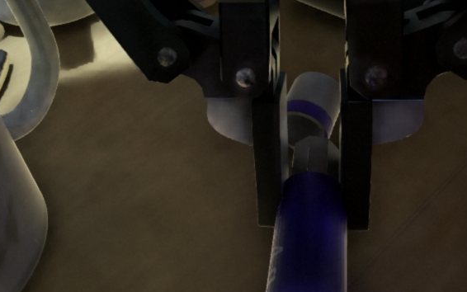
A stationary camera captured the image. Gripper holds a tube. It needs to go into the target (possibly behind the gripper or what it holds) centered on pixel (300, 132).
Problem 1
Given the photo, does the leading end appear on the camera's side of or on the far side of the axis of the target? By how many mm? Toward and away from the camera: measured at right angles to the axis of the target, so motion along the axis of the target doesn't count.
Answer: 5.9 mm to the camera's side
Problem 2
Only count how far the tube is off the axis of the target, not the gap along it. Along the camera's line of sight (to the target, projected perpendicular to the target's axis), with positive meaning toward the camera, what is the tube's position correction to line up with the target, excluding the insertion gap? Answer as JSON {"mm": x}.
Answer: {"mm": -5.9}
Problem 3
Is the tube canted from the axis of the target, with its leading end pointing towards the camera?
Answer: no
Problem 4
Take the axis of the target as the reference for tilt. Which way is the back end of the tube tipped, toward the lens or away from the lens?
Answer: Toward the lens
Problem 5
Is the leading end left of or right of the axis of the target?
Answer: right
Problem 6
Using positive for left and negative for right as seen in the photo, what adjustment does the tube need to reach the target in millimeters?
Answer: +6.8 mm
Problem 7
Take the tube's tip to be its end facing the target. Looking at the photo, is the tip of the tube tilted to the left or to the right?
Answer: To the left.
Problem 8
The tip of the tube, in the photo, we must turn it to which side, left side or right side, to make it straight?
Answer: right
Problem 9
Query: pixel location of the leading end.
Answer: (315, 153)
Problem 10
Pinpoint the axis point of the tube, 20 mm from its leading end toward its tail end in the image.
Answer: (312, 201)
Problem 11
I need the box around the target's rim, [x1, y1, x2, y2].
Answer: [277, 114, 323, 149]
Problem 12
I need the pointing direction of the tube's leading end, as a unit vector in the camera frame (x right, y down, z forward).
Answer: [0.20, -0.58, 0.79]
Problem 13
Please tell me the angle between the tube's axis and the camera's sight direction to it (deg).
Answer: 40.3
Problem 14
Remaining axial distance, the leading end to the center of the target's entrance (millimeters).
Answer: 10.1 mm
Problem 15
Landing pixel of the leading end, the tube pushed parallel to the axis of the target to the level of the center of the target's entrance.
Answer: (325, 129)
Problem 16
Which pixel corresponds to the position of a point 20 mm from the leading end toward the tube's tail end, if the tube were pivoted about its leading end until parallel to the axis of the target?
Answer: (293, 205)
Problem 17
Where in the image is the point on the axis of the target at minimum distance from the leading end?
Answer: (289, 155)
